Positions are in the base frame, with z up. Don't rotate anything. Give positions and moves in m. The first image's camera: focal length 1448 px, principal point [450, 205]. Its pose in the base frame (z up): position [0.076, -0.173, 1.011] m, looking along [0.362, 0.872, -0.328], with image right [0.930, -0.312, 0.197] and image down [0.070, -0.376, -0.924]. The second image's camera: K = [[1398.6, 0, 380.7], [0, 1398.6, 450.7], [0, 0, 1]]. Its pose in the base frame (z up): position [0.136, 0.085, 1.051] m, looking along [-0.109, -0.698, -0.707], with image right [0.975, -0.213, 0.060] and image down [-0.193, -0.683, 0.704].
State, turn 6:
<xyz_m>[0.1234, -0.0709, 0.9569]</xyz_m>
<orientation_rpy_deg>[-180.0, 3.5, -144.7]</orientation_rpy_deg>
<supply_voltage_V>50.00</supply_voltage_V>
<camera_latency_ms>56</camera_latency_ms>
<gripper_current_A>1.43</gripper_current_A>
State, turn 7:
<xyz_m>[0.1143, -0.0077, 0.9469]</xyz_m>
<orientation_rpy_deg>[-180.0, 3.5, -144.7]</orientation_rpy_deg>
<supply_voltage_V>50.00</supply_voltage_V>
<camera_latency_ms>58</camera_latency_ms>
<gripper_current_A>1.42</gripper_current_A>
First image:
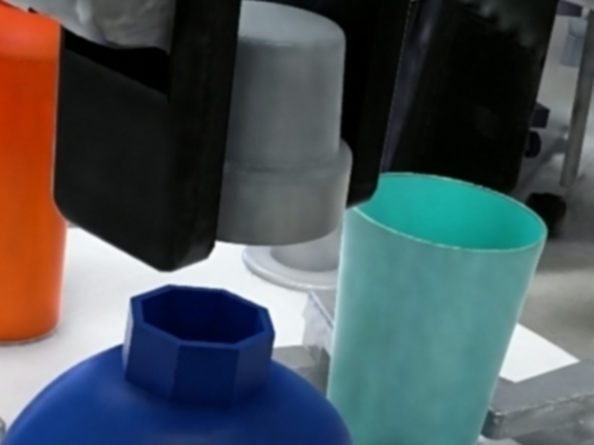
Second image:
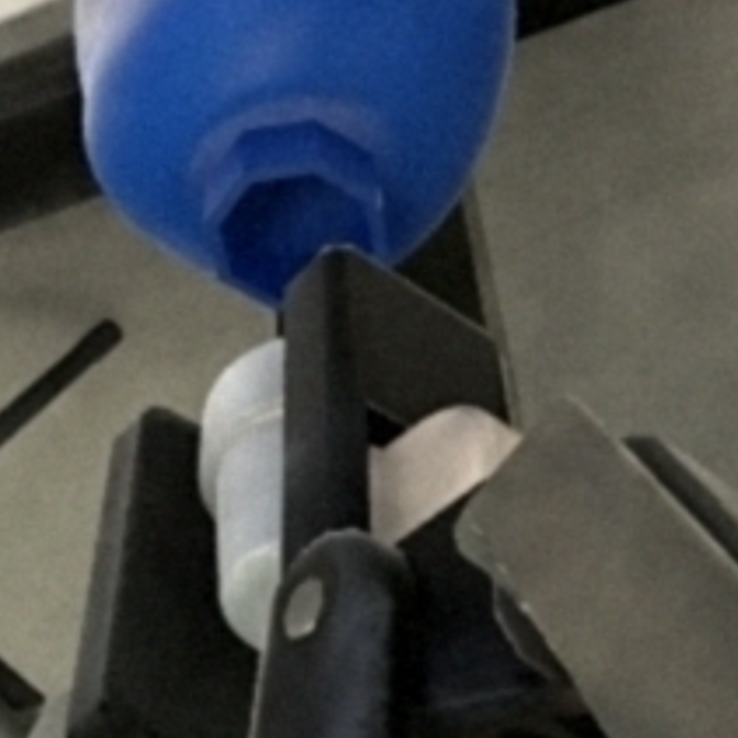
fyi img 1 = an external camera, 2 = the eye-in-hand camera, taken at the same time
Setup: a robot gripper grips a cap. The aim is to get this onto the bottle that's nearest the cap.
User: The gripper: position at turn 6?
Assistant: [0.1234, -0.0709, 0.9569]
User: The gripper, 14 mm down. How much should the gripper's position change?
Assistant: [0.0000, 0.0000, -0.0140]
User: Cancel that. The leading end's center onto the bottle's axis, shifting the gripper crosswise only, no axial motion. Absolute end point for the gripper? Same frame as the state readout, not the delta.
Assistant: [0.1137, 0.0014, 0.9469]
